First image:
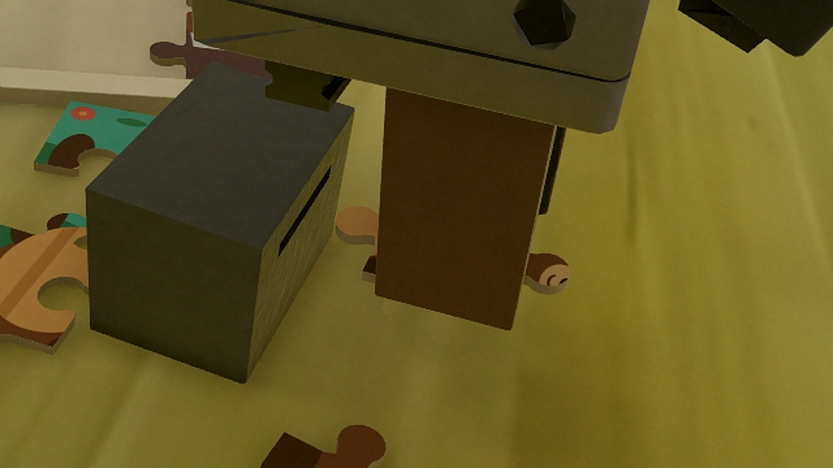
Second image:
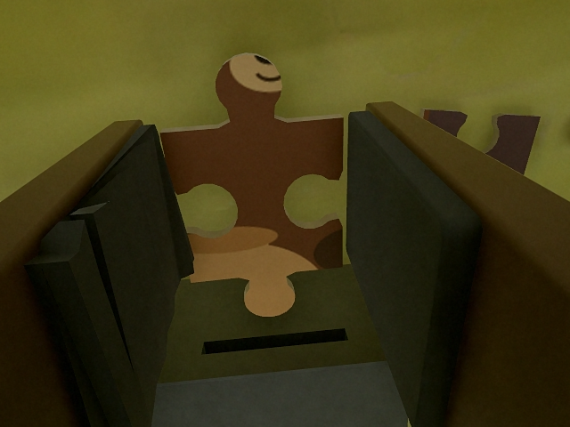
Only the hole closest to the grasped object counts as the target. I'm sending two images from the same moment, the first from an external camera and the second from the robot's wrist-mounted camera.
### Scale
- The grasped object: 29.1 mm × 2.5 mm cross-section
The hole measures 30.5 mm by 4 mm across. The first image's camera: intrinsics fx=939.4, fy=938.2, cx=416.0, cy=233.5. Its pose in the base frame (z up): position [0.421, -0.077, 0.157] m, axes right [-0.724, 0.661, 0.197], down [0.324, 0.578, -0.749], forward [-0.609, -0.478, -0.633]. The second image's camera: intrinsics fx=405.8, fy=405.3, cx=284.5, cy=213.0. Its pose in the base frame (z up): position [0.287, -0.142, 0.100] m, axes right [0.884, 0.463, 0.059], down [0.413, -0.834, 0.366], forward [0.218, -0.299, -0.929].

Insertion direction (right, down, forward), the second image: [0.07, 0.93, 0.37]
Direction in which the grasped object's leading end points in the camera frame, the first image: [-0.96, -0.24, 0.16]
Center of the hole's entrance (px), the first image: (306, 208)
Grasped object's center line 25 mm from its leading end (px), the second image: (260, 204)
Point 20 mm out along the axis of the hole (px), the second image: (266, 257)
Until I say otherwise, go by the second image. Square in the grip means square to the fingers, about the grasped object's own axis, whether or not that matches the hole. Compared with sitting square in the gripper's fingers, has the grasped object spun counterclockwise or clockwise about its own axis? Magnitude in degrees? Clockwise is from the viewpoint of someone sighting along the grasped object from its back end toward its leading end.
1 deg counterclockwise
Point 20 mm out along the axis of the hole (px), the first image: (394, 238)
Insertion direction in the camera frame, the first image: [-0.94, -0.32, 0.09]
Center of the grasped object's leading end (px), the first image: (337, 219)
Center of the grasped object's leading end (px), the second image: (271, 312)
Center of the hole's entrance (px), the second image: (274, 341)
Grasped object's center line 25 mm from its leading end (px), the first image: (450, 248)
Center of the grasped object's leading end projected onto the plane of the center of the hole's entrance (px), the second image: (274, 340)
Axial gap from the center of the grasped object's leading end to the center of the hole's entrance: 7.0 mm
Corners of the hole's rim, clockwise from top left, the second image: (203, 342), (344, 328), (348, 340), (201, 354)
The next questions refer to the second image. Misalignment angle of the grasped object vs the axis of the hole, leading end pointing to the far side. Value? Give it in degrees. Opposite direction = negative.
6
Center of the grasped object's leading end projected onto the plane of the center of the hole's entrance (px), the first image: (306, 209)
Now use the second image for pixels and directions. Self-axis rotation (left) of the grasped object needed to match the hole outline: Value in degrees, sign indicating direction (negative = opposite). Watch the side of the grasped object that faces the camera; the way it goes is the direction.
1
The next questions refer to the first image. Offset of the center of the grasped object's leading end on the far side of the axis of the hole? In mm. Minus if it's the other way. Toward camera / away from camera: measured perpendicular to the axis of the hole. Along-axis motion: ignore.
0.4
